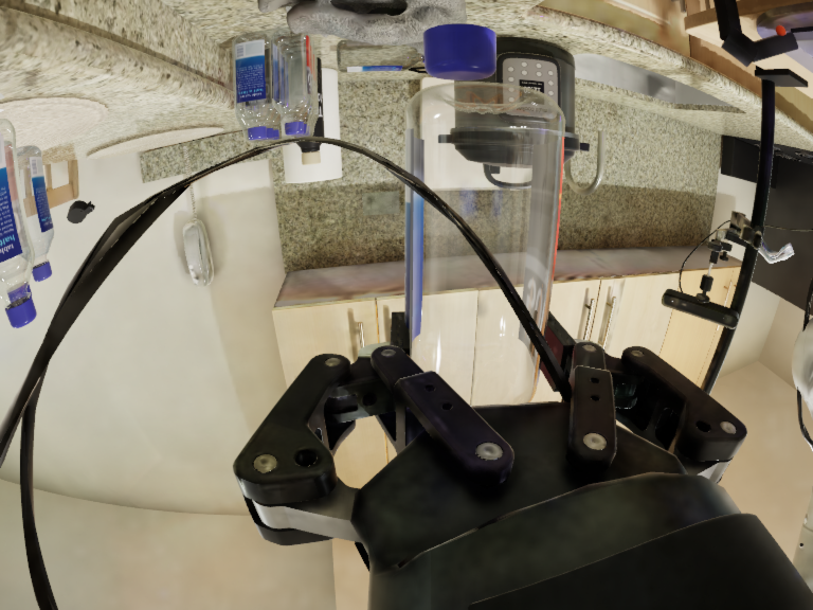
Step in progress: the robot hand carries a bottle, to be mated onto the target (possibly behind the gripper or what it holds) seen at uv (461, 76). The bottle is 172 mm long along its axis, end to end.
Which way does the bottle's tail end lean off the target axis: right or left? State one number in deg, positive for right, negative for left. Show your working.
Leading end at x=483, y=94
50 mm back along its center line: x=480, y=212
If it were straight, that would be at x=482, y=211
The difference has a component of 2.2 px left
At about 2.35 px/mm, that's 2.2 / 2.35 = 0.9 mm
Its tail end leans asin(0.9 / 50) = 1° that way, so its leading end points right
So: -1

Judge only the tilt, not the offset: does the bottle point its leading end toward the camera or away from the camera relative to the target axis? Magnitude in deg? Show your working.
If it were straight, the bottle would be seen about 82° from end-on
It's seen about 78° from end-on
Its tail end leans 82 - 78 = 4° toward the camera, so its leading end points away from the camera
So: away, 4 deg
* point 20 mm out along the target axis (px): x=461, y=120
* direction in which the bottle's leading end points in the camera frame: [0.00, -0.94, -0.35]

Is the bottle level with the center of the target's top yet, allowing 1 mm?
no
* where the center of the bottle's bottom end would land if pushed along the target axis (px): x=482, y=73
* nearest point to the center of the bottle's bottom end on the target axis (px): x=461, y=96
